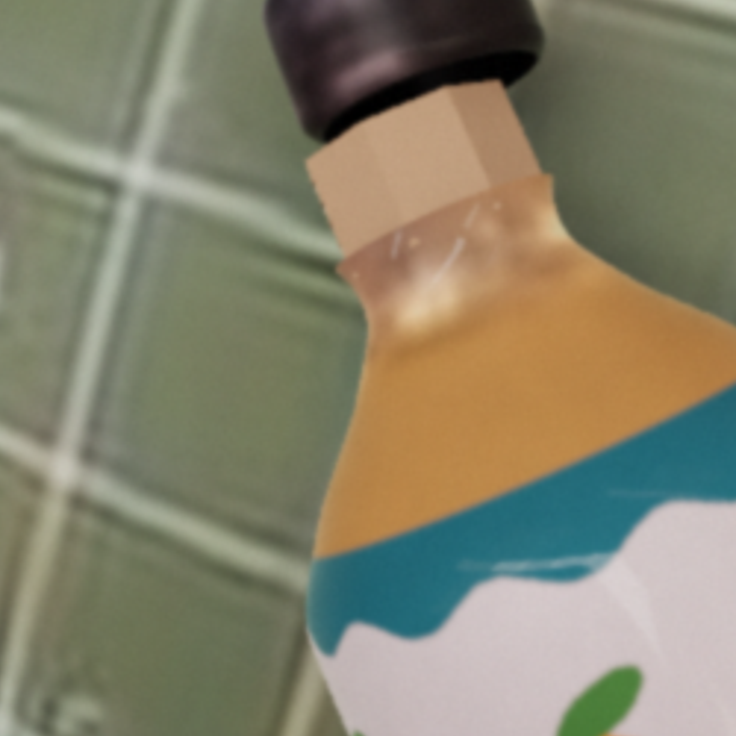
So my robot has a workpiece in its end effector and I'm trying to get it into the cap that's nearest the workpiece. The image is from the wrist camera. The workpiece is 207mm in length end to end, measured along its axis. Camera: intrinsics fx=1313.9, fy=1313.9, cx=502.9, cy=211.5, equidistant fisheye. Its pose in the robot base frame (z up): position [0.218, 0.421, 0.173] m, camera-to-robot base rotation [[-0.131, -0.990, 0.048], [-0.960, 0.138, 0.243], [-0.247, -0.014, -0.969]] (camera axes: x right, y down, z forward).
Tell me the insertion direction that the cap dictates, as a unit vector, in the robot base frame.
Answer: [0.97, 0.24, -0.01]
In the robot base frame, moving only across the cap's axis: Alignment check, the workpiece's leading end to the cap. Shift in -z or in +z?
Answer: -z
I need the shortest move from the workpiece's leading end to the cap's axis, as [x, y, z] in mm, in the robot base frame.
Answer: [0.8, -3.5, -3.0]
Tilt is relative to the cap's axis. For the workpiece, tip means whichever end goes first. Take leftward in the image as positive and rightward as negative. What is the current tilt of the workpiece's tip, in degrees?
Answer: 3°
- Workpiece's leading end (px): (402, 129)
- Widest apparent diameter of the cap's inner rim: 229 px
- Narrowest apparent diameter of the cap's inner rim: 49 px
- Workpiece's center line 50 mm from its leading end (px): (583, 543)
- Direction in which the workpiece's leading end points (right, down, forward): [-0.40, -0.91, 0.12]
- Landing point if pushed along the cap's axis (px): (394, 107)
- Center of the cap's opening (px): (430, 97)
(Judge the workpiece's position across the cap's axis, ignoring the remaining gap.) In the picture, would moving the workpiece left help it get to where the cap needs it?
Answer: No
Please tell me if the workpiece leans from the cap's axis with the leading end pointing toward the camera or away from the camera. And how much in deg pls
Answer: Away, 1°
